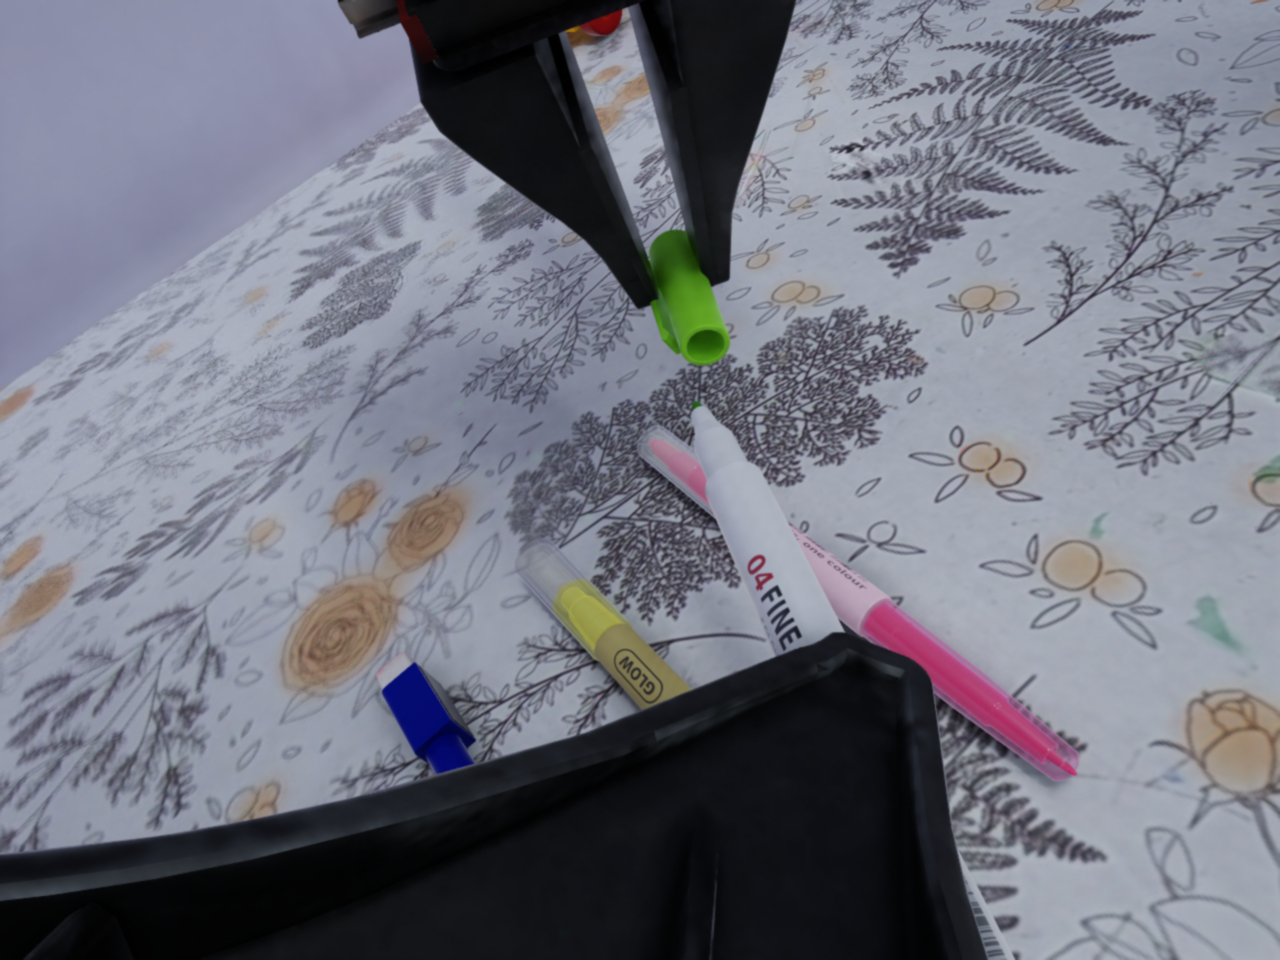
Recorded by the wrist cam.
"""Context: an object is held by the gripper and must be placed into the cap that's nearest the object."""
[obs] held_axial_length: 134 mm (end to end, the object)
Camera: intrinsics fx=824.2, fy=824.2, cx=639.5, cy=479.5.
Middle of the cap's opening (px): [705, 345]
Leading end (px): [694, 402]
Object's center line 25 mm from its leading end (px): [735, 489]
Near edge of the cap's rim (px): [700, 330]
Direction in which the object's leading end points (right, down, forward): [-0.23, -0.66, 0.72]
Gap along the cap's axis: 26.3 mm
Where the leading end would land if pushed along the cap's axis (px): [671, 324]
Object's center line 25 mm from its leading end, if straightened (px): [722, 495]
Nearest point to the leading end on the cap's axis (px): [731, 423]
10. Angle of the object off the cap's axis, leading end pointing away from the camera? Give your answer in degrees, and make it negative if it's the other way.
+1
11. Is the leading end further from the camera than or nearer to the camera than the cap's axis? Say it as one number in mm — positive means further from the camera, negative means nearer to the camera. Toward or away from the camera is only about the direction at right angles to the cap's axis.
-8.3
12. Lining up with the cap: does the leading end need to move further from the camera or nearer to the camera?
Further
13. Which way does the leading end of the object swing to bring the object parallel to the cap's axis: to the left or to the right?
Right
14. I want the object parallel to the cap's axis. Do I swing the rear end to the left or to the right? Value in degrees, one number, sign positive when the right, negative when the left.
-6
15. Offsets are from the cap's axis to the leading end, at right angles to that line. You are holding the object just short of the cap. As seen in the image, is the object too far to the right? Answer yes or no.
No
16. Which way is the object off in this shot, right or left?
It's off to the left.
